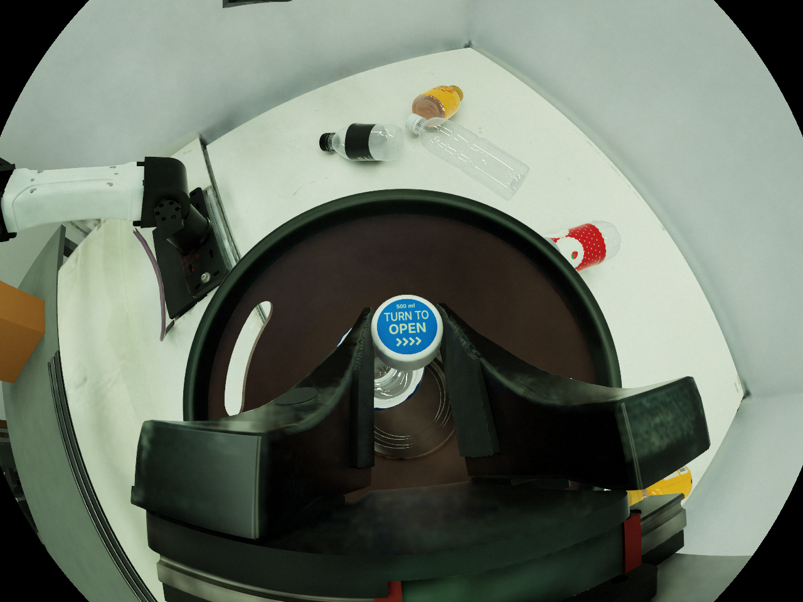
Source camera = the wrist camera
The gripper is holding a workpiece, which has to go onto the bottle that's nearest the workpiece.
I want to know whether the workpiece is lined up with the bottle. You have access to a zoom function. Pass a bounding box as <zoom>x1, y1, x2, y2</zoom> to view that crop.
<zoom>320, 240, 500, 420</zoom>
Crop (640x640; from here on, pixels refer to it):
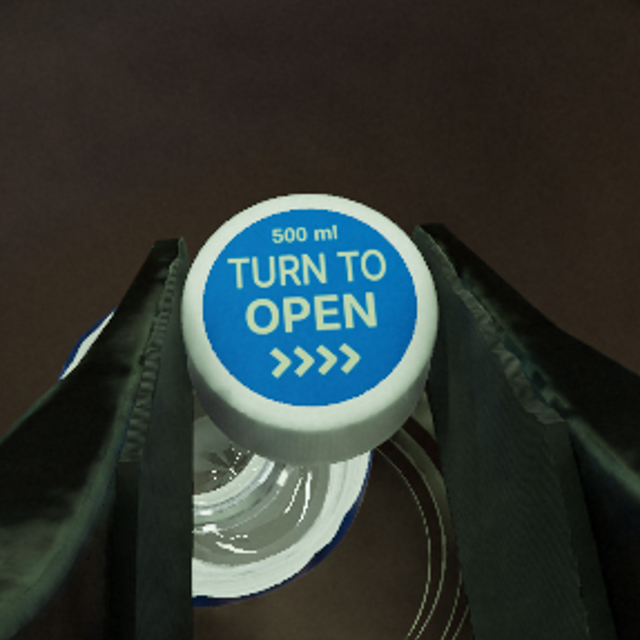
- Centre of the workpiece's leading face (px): (308, 348)
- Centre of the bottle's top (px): (185, 418)
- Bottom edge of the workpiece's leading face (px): (309, 466)
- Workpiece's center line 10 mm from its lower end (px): (309, 319)
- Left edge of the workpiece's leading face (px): (187, 349)
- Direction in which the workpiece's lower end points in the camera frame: [0.01, 0.46, 0.89]
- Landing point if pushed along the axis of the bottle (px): (305, 365)
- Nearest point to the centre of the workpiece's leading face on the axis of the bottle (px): (175, 407)

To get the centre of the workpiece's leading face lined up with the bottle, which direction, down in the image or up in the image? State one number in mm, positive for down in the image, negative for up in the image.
7.6

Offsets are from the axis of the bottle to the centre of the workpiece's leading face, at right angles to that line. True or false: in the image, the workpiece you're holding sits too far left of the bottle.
False

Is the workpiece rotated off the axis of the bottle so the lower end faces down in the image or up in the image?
Down
